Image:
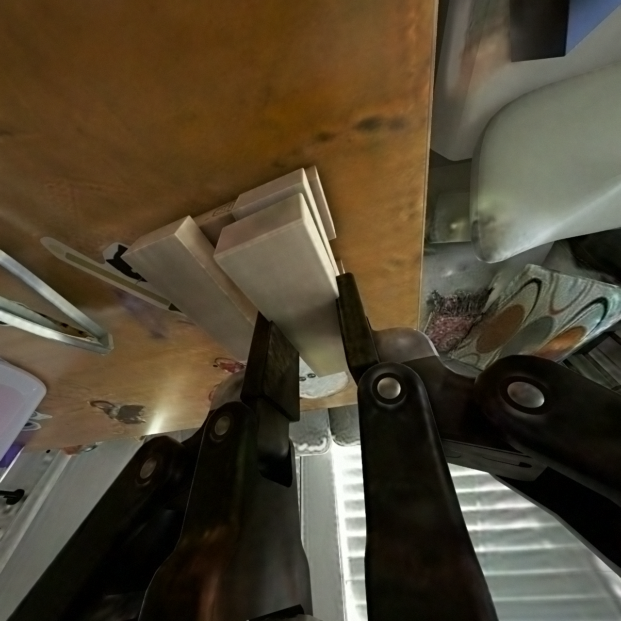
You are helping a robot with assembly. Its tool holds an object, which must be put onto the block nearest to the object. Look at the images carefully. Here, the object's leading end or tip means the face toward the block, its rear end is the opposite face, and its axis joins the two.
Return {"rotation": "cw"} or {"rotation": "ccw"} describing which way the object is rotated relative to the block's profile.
{"rotation": "ccw"}
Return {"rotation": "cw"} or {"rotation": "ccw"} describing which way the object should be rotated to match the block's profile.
{"rotation": "cw"}
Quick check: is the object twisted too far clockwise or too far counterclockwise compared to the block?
counterclockwise
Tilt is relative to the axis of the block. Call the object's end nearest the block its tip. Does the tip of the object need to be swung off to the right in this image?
Yes.
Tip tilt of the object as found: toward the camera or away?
As found, the tip is tilted 3.0° toward the camera.
